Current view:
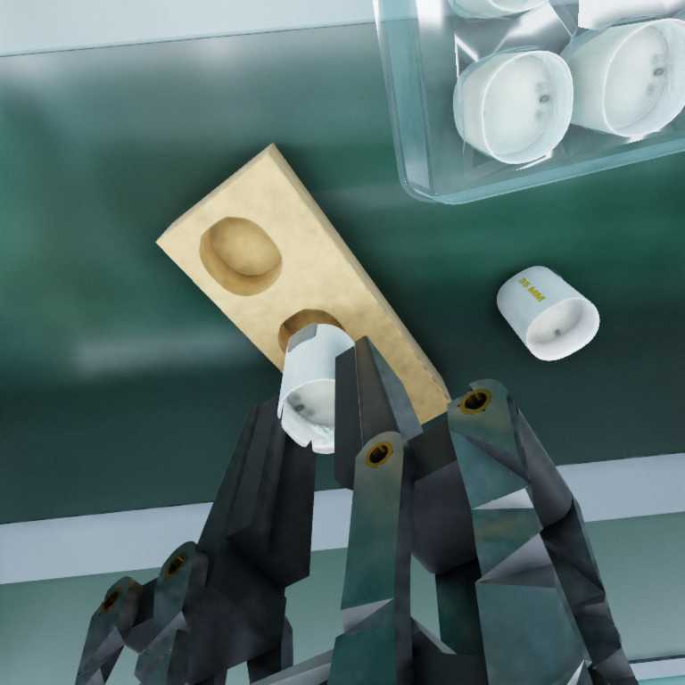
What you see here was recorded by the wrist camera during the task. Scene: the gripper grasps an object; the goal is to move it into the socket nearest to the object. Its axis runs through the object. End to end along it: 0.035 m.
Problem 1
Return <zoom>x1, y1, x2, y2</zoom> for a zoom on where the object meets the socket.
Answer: <zoom>210, 230, 460, 480</zoom>
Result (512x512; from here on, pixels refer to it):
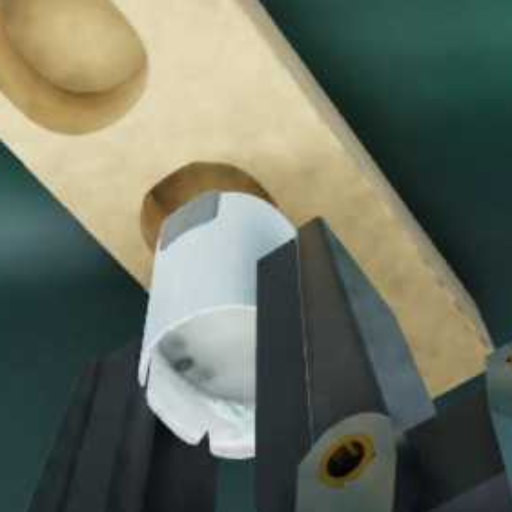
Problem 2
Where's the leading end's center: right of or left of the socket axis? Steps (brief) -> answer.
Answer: Leading end at x=233, y=258, socket at x=213, y=228
Gap along the axis ≈ 22.0 mm
Pushed straight in, it lands at x=230, y=199
Its miss has a component of 18.5 px right
Scale that way ≈ 4.82 px/mm
Offset = 18.5 / 4.82 = 3.8 mm
=> right
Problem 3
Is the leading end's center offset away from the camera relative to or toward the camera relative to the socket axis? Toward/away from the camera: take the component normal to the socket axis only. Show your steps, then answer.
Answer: Leading end at x=233, y=258, socket at x=213, y=228
Gap along the axis ≈ 22.0 mm
Pushed straight in, it lands at x=230, y=199
Its miss has a component of 28.5 px toward the camera
Scale that way ≈ 4.16 px/mm
Offset = 28.5 / 4.16 = 6.9 mm
=> toward
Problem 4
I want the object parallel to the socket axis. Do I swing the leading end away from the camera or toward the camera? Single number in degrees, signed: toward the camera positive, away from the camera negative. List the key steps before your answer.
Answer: Leading end at x=233, y=258
30 mm back along its center line: x=235, y=362
If it were straight, that would be at x=239, y=363
The difference has a component of 1.5 px toward the camera
At about 4.96 px/mm, that's 1.5 / 4.96 = 0.3 mm
Its tail end leans asin(0.3 / 30) = 1° that way, so its leading end points away from the camera
=> 1
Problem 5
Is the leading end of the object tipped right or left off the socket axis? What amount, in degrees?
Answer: right, 1°
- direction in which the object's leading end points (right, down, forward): [-0.05, -0.52, 0.86]
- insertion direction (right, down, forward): [-0.06, -0.52, 0.85]
